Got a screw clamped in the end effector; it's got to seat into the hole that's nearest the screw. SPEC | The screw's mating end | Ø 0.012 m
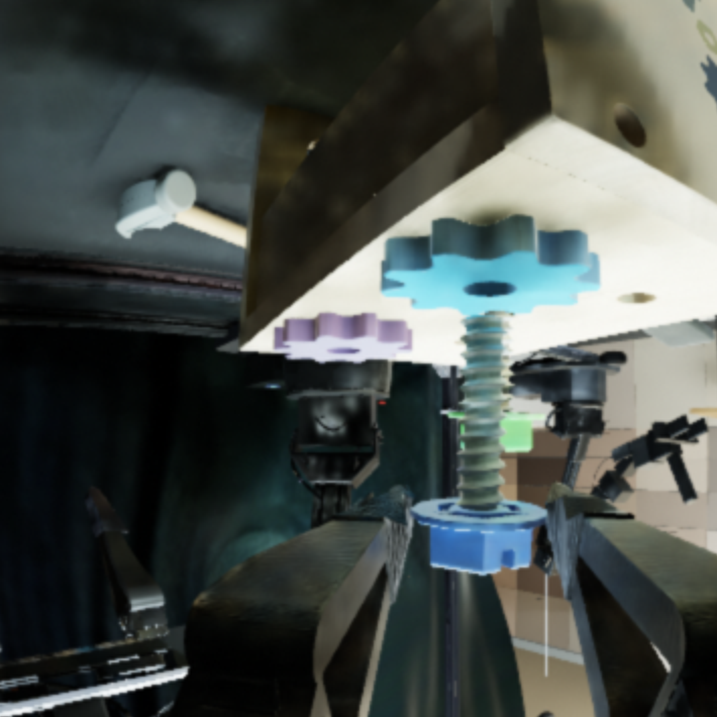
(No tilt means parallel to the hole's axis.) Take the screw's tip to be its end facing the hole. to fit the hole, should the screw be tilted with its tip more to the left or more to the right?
left
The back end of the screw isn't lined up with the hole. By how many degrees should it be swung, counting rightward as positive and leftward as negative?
+2.2°
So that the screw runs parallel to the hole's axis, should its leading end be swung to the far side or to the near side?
Far side
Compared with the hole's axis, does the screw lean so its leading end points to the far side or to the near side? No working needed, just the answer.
Near side
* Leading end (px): (482, 317)
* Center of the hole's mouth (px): (490, 289)
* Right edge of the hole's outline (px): (517, 289)
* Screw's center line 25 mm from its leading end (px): (480, 419)
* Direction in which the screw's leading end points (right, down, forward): [0.02, -0.99, -0.12]
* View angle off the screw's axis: 81.0°
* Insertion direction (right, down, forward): [-0.01, -1.00, -0.03]
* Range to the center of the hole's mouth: 13.9 cm
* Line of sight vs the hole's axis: 73.3°
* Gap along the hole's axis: 6.9 mm
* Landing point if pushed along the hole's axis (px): (481, 289)
